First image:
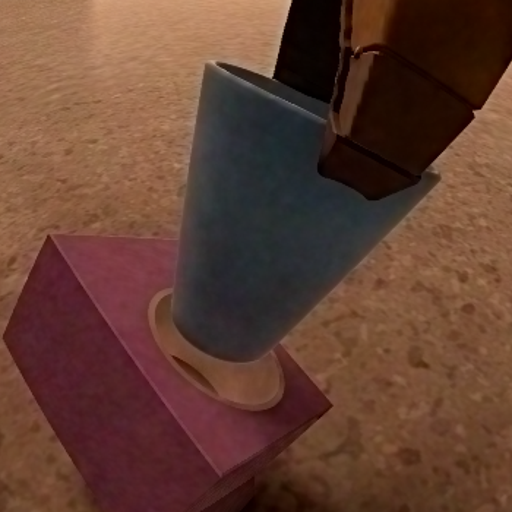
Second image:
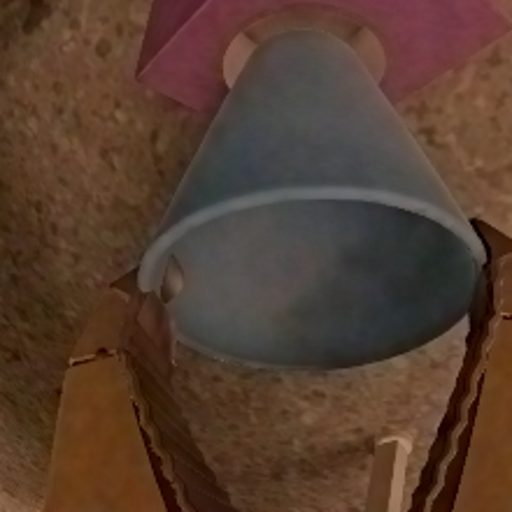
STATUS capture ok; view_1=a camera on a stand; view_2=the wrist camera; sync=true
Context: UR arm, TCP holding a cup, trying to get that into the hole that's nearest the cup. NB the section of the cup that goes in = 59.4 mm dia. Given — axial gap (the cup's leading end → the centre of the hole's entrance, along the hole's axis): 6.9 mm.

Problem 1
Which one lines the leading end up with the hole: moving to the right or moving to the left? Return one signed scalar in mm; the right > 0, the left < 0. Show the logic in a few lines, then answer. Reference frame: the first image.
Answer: Leading end at (220, 329), hole at (220, 344)
Gap along the axis ≈ 6.9 mm
Pushed straight in, it lands at (210, 340)
Its miss has a component of 9.7 px to the left
Scale that way ≈ 2.46 px/mm
Offset = 9.7 / 2.46 = 3.9 mm
=> +3.9
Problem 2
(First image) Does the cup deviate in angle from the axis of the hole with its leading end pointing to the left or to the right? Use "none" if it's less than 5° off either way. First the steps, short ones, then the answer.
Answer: Leading end at (220, 329)
50 mm back along its center line: (273, 220)
If it were straight, that would be at (298, 233)
The difference has a component of 27.7 px to the left
At about 2.84 px/mm, that's 27.7 / 2.84 = 9.8 mm
Its back end leans asin(9.8 / 50) = 11° that way, so its leading end points to the right
=> Right
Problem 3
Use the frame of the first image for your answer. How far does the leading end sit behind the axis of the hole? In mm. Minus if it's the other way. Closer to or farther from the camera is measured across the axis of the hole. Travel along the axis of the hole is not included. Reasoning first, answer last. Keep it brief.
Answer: The first image: leading end at (220, 329), hole at (220, 344)
The second image: leading end at (302, 76), hole at (304, 70)
Let g be the gap along the axis, d the offset away from the first image's camera, and s the offset to the right in the first image
s ≈ -3.9 mm
In the first image it looks 4.6 mm out along the axis: 0.86 g + 0.51 d + 0.01 s = 4.6
In the second image it looks -0.8 mm across the axis (right is positive): 0.92 d - 0.38 s = -0.8
Solving: g = 6.9 mm, d = -2.5 mm
=> -2.5
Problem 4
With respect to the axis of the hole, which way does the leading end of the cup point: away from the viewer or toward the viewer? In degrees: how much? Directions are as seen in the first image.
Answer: Away, 5°
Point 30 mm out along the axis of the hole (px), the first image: (263, 292)
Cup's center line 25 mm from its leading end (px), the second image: (304, 121)
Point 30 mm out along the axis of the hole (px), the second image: (307, 135)
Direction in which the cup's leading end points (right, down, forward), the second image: [-0.05, -0.67, 0.74]
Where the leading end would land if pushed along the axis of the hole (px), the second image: (301, 62)
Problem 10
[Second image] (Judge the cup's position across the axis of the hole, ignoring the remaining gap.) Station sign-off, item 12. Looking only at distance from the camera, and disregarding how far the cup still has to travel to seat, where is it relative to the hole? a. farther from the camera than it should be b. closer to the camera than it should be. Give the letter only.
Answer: b
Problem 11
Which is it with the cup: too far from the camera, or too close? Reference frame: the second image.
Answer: Too close to the camera, 4.6 mm.
